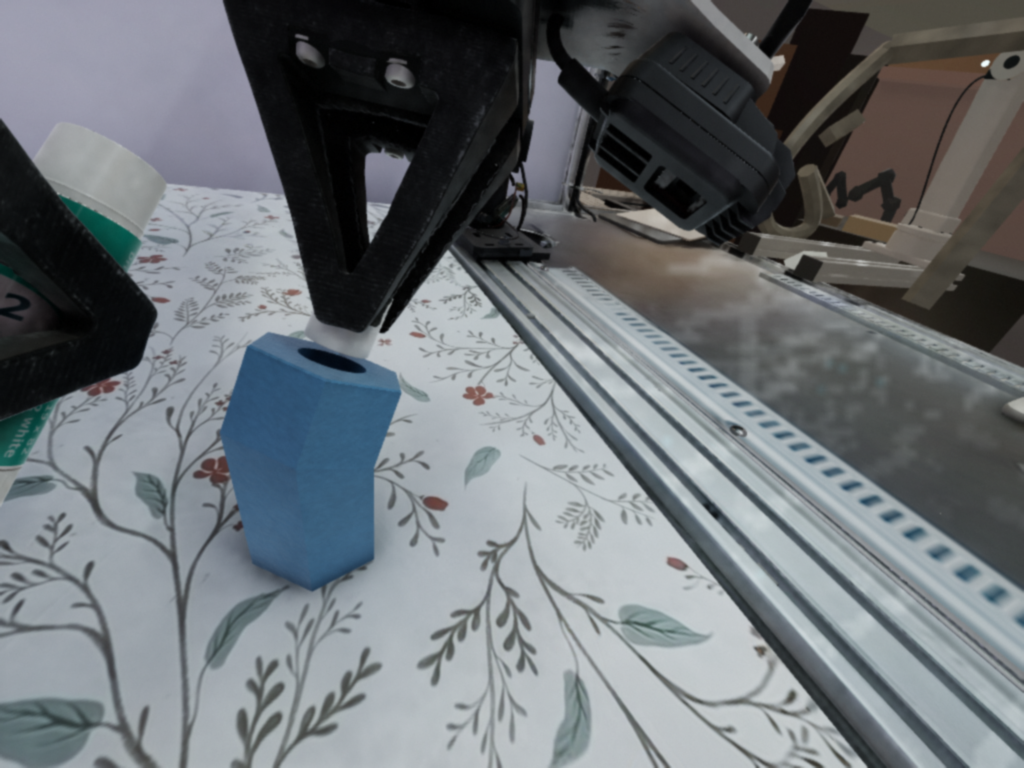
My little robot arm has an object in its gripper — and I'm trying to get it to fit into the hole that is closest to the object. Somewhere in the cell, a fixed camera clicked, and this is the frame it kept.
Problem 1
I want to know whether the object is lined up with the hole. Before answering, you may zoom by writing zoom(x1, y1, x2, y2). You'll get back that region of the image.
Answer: zoom(260, 280, 390, 410)
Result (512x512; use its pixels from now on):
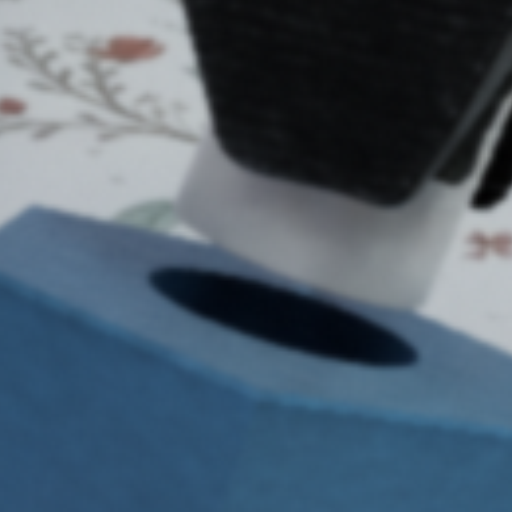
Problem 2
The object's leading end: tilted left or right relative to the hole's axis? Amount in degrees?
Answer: Left, 3.5°
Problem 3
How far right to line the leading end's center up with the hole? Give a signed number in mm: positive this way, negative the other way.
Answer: 0.4
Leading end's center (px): (303, 256)
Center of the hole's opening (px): (287, 317)
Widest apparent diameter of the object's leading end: 272 px
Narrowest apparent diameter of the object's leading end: 49 px
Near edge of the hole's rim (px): (278, 345)
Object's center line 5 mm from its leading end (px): (327, 198)
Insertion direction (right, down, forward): [-0.37, 0.92, 0.13]
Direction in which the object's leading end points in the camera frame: [-0.43, 0.90, 0.12]
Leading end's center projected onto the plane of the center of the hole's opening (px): (283, 315)
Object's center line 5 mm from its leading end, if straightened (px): (323, 196)
